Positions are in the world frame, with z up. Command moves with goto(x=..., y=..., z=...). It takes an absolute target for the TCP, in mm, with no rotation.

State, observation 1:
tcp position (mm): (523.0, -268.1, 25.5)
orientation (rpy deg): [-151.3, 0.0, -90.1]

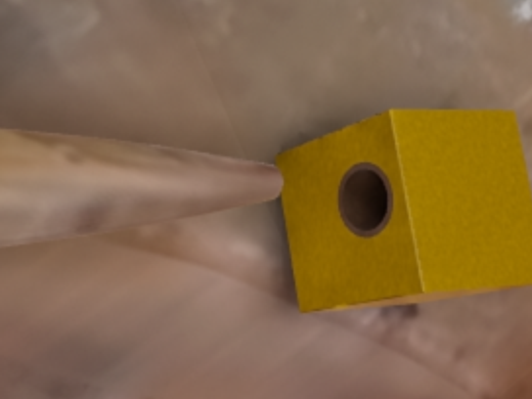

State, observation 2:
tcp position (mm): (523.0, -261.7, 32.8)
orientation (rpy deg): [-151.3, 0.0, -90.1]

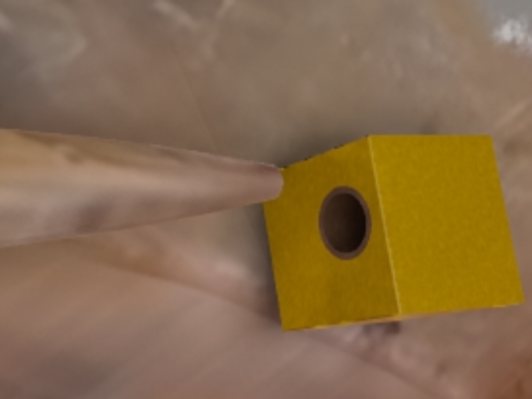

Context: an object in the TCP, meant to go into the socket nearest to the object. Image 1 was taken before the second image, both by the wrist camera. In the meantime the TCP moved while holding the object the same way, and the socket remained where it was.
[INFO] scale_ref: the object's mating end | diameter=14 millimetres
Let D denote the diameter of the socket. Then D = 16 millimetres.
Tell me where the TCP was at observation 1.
(523.0, -268.1, 25.5)
